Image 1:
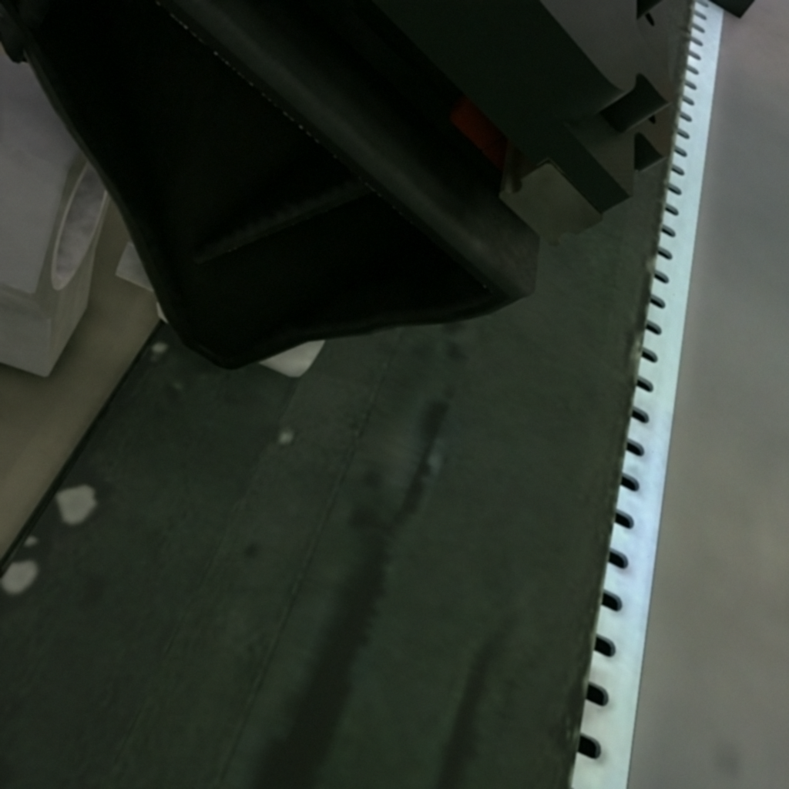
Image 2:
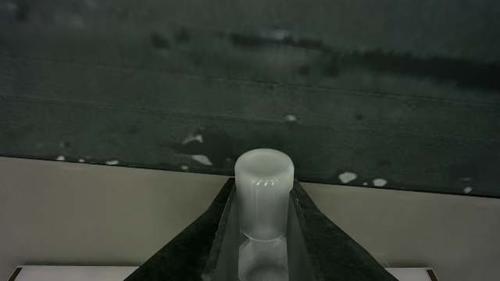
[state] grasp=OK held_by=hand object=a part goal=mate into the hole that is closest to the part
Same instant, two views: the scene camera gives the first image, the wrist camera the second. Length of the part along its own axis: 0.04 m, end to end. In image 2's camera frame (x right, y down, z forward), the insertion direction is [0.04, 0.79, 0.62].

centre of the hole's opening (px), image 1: (83, 217)
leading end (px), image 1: (128, 246)
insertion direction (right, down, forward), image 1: [-0.92, -0.33, -0.20]
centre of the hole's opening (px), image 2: (267, 261)
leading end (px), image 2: (264, 239)
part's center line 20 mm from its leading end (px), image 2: (264, 204)
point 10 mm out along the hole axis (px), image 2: (267, 248)
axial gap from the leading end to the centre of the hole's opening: 8.3 mm
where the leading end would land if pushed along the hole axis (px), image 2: (264, 250)
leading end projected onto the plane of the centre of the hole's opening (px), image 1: (85, 229)

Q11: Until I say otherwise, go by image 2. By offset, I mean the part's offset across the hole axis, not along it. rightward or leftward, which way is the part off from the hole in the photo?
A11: leftward

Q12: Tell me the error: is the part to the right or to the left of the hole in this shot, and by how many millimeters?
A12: To the left, 1.5 millimeters

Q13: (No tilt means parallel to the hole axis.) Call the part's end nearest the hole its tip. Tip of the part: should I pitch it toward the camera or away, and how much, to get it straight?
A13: Away, 6°

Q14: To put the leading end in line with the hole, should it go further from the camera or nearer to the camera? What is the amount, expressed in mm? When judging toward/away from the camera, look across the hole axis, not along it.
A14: 5.0 mm nearer

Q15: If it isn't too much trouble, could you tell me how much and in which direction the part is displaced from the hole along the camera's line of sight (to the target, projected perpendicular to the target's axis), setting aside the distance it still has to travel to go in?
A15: 5.0 mm away from the camera

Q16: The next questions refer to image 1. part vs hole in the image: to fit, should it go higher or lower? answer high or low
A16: high

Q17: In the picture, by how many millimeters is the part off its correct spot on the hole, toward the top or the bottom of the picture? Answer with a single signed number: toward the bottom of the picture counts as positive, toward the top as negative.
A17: +2.1 mm

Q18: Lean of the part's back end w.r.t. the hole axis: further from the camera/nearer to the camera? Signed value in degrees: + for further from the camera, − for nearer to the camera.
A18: 5
